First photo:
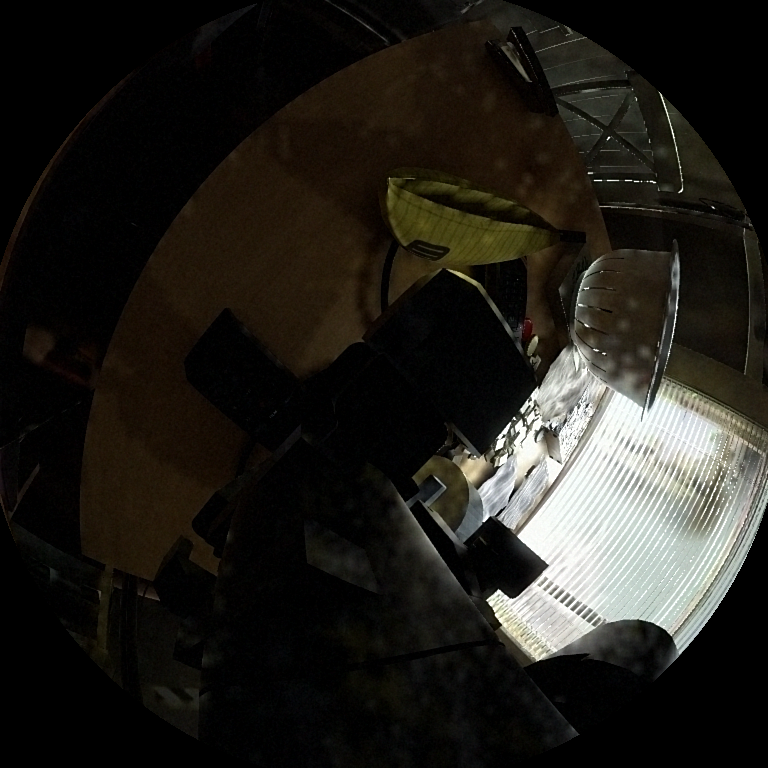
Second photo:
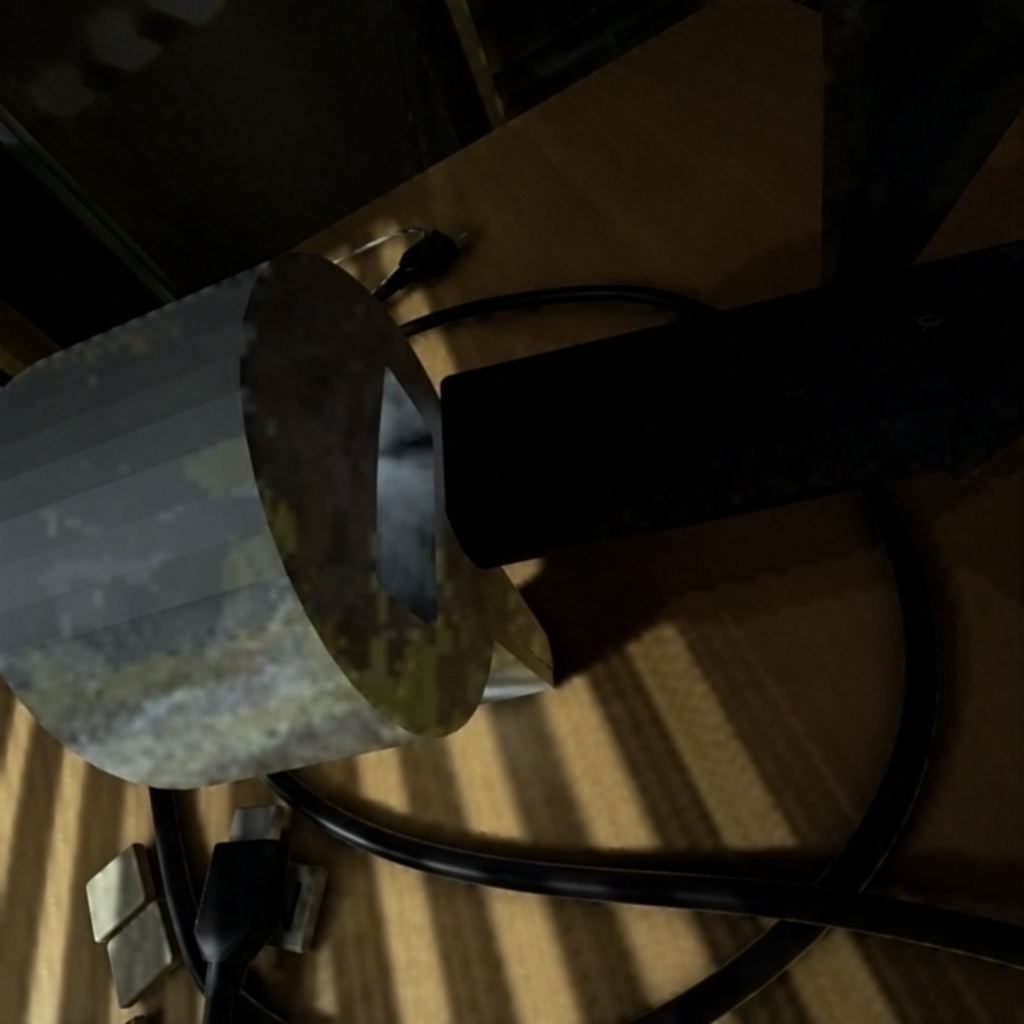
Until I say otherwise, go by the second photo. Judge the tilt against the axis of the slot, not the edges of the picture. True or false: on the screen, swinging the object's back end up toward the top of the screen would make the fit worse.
False

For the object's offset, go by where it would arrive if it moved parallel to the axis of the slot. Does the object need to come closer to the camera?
Yes.

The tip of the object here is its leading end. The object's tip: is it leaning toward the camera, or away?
toward

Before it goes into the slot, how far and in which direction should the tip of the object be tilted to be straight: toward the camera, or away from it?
9° away from the camera

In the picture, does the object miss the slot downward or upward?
It misses upward in the picture.
